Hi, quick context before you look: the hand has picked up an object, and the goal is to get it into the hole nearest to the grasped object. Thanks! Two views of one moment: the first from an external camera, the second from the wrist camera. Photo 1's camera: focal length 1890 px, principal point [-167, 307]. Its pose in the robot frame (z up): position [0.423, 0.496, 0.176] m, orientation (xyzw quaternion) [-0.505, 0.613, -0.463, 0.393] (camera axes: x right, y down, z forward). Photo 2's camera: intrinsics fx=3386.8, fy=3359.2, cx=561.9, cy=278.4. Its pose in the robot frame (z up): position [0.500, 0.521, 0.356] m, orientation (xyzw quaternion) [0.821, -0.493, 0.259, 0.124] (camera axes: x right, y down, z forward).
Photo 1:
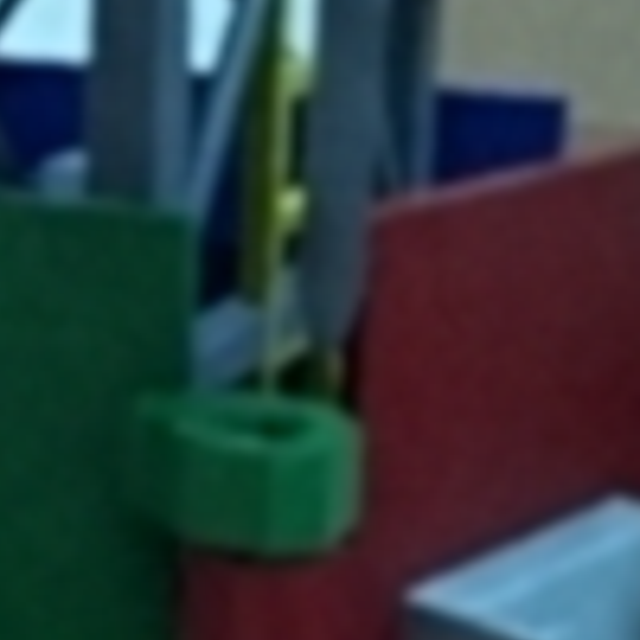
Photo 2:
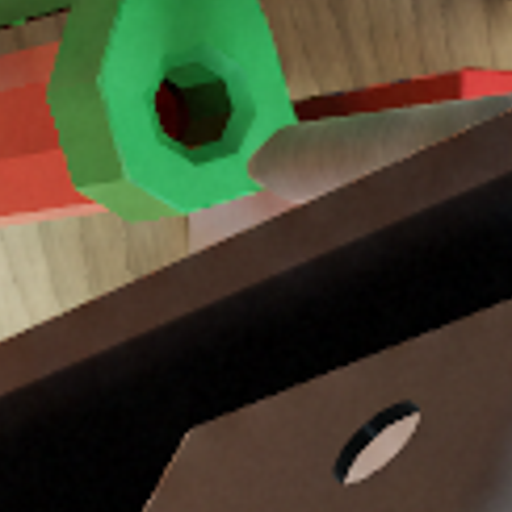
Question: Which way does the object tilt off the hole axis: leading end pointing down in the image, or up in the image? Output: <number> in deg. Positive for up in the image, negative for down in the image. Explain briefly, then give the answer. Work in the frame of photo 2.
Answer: Leading end at [258, 167]
20 mm back along its center line: [393, 151]
If it were straight, that would be at [390, 145]
The difference has a component of 6.0 px down in the image
At about 13.85 px/mm, that's 6.0 / 13.85 = 0.4 mm
Its tail end leans asin(0.4 / 20) = 1° that way, so its leading end points up in the image
Answer: +1
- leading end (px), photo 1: [322, 354]
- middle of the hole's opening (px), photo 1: [263, 422]
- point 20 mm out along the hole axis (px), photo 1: [273, 215]
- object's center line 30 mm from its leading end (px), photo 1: [349, 24]
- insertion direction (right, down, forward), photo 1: [0.01, 0.97, 0.26]
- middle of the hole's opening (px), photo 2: [200, 103]
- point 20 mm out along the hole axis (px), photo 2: [325, 77]
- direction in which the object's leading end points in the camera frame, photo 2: [-0.56, 0.03, 0.83]
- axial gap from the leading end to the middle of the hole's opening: 7.8 mm
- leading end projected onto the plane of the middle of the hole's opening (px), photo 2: [211, 175]
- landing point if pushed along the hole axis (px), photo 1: [318, 435]
